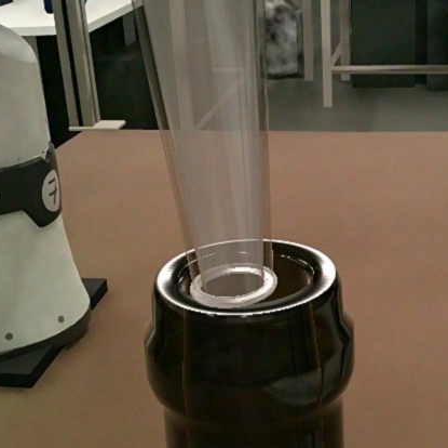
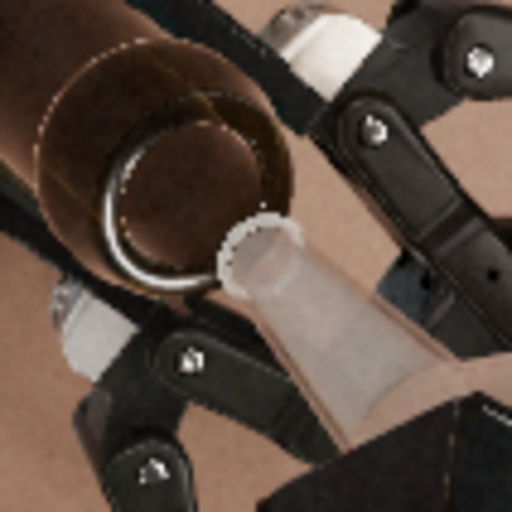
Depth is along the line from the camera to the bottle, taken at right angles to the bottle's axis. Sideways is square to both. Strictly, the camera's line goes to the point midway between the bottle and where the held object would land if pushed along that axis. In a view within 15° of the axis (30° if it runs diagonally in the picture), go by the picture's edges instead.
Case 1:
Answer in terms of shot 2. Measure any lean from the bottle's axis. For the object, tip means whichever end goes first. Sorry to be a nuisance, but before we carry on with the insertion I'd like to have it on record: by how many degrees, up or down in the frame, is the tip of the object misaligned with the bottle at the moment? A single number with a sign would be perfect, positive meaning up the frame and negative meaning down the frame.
+2°

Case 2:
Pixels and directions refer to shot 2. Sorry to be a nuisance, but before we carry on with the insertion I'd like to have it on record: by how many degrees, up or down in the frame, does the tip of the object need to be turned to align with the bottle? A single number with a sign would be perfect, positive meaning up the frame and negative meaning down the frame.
-2°

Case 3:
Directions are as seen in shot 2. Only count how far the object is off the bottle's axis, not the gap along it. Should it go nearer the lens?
Yes

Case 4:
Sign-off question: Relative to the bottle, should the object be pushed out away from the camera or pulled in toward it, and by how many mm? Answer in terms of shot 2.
In toward the camera, 11.2 mm

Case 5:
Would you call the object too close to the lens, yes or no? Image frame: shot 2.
No
